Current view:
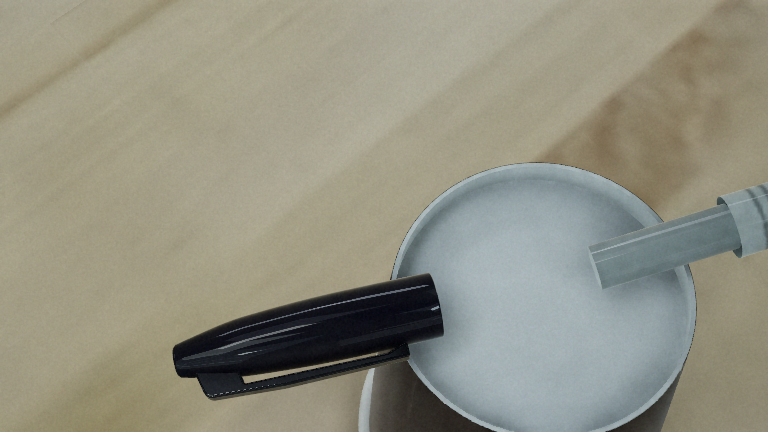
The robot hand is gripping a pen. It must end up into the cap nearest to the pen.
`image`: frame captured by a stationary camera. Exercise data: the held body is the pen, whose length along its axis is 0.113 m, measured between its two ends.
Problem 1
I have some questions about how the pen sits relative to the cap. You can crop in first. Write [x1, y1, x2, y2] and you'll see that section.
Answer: [310, 42, 700, 432]
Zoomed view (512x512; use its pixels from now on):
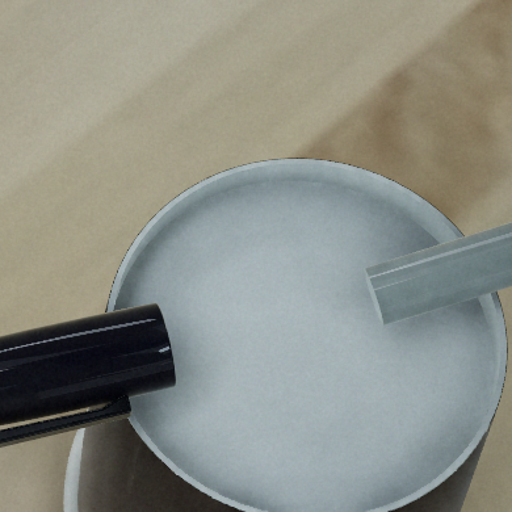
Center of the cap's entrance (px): [166, 344]
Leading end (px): [373, 297]
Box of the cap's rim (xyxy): [158, 310, 174, 379]
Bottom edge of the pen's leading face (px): [383, 326]
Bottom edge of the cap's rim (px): [174, 379]
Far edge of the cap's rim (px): [163, 345]
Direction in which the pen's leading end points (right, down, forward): [-0.95, 0.31, 0.11]
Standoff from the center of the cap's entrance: 31.4 mm
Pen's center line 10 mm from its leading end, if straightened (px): [438, 282]
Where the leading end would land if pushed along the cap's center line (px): [166, 342]
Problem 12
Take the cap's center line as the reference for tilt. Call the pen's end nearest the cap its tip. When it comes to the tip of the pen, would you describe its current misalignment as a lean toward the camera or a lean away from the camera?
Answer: Away
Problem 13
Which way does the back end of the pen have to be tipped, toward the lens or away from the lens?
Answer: Away from the lens
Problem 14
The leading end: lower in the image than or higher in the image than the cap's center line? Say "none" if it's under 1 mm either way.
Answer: none
